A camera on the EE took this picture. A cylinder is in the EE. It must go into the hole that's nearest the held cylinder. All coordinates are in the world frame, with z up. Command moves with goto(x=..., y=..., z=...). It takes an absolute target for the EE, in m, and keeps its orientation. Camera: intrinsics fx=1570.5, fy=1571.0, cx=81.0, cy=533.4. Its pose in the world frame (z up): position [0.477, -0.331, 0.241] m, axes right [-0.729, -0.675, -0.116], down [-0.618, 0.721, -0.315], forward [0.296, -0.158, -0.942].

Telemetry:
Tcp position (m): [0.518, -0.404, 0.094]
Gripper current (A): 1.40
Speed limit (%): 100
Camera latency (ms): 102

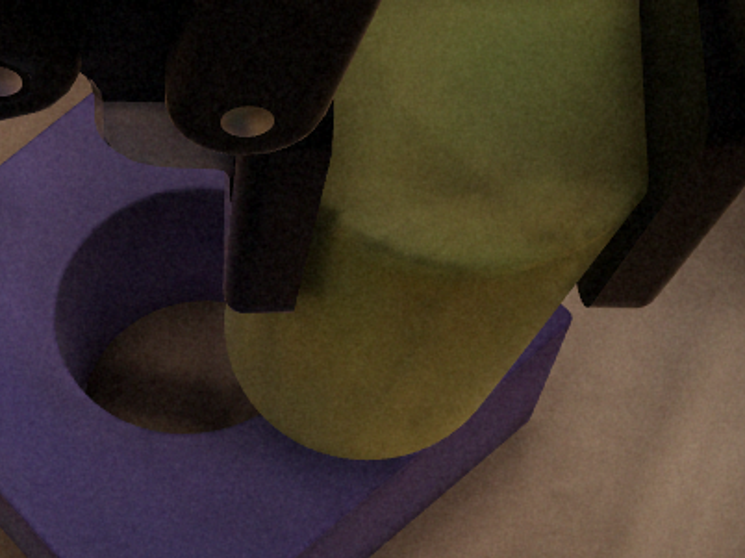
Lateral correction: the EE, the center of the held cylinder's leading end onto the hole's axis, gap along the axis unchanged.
goto(x=0.540, y=-0.392, z=0.094)
